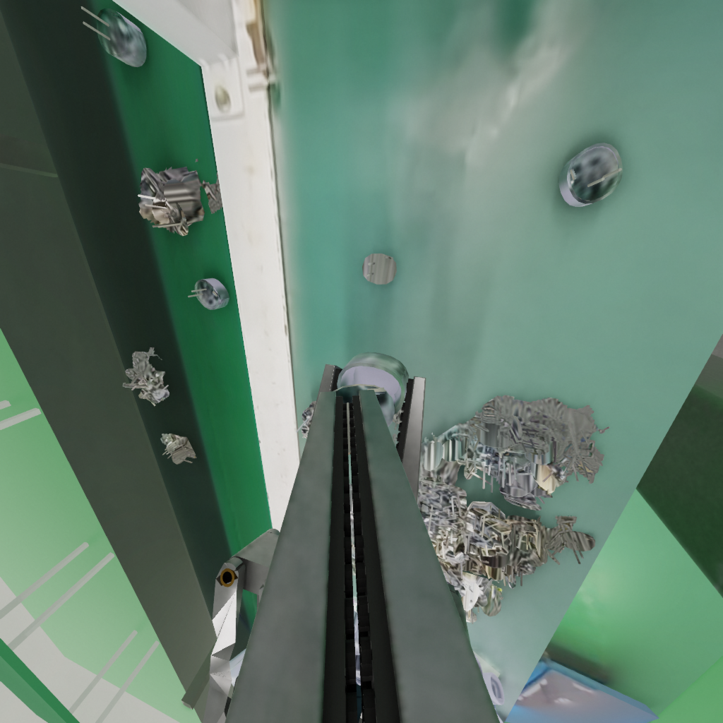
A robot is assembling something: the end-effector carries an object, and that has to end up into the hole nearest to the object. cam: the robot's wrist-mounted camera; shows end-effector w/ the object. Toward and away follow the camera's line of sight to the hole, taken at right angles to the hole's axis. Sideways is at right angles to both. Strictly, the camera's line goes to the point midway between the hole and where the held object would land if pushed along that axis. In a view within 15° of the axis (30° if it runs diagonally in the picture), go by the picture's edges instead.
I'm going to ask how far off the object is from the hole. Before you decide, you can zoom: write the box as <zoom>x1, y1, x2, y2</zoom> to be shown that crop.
<zoom>300, 330, 440, 470</zoom>
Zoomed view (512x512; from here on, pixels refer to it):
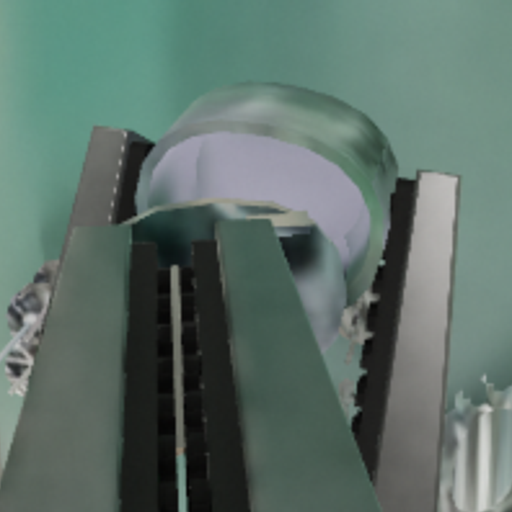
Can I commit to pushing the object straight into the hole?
Not yet. Swing the object's back end 17.2° to the left and 10.3° away from the viewer, pivoting on its leading end. Then slide it straight in.
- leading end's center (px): (215, 295)
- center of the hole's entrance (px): (255, 223)
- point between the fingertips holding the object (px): (177, 358)
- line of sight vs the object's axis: 30.8°
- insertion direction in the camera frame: [0.28, -0.37, 0.89]
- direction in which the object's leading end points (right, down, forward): [-0.07, -0.35, 0.94]
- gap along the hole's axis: 14.6 mm
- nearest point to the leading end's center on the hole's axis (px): (215, 296)
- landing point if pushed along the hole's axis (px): (255, 222)
